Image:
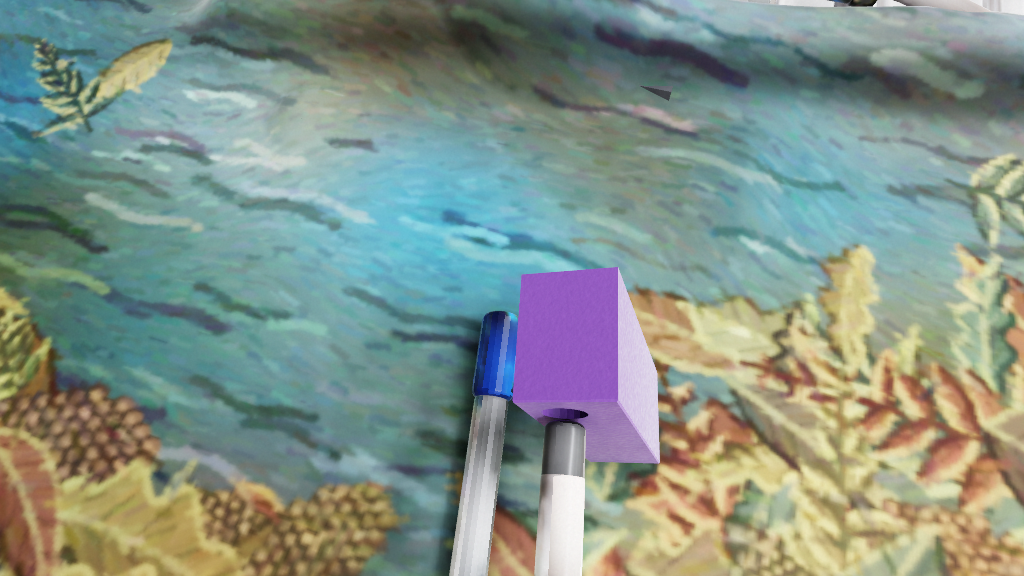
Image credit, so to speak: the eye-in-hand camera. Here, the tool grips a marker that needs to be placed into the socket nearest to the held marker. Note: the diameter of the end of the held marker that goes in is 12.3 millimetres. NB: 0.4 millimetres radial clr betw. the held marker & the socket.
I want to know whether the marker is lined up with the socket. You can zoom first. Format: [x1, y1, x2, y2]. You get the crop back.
[490, 356, 710, 576]
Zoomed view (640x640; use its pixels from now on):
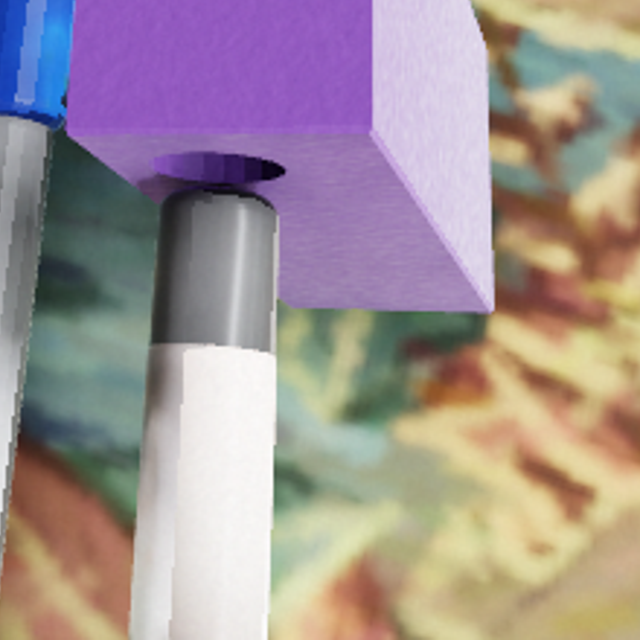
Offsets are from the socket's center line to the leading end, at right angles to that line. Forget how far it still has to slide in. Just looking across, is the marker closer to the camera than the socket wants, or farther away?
farther away
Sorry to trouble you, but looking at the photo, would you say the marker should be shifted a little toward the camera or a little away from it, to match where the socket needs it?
toward
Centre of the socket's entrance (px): [217, 168]
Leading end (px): [219, 193]
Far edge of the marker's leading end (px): [218, 204]
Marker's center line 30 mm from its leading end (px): [203, 522]
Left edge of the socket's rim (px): [148, 164]
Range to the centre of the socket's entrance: 17.0 cm
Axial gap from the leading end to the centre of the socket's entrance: 1 mm
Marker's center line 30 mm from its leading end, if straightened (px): [207, 522]
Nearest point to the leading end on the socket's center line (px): [216, 181]
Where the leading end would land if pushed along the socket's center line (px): [219, 181]
